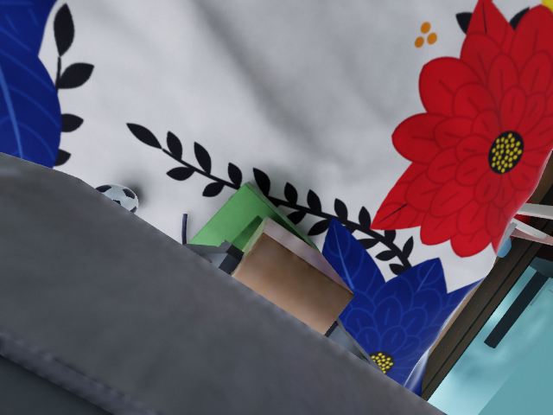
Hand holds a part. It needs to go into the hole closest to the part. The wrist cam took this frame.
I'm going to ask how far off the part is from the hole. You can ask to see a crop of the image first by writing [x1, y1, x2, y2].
[170, 170, 410, 410]
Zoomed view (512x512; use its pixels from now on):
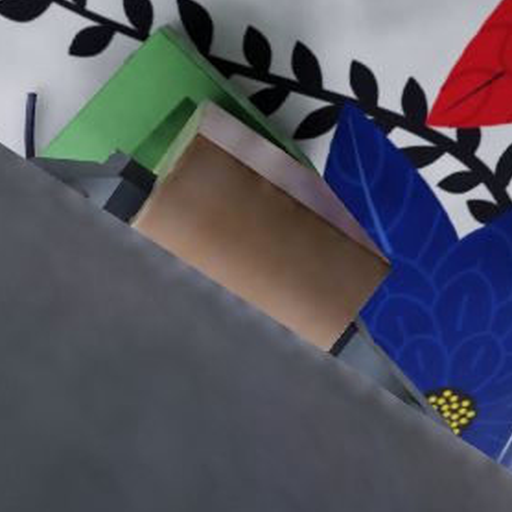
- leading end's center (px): x=222, y=197
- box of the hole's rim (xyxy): [83, 95, 293, 289]
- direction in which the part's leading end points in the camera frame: [-0.03, -0.10, 1.00]
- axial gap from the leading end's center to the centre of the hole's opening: 7.0 mm
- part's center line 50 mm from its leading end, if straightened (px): x=231, y=294
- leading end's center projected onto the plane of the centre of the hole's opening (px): x=222, y=188
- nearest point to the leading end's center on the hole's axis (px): x=189, y=206

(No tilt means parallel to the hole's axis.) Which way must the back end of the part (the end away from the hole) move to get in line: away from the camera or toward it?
Away from the camera

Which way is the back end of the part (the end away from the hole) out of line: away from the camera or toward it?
Toward it

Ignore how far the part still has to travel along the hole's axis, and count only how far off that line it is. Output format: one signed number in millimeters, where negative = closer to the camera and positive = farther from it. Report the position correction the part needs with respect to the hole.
4.1

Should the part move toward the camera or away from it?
away

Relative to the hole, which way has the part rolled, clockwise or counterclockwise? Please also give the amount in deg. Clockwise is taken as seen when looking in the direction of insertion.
counterclockwise, 9 degrees

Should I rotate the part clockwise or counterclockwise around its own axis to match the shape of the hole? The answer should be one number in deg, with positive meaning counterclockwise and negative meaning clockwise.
-9
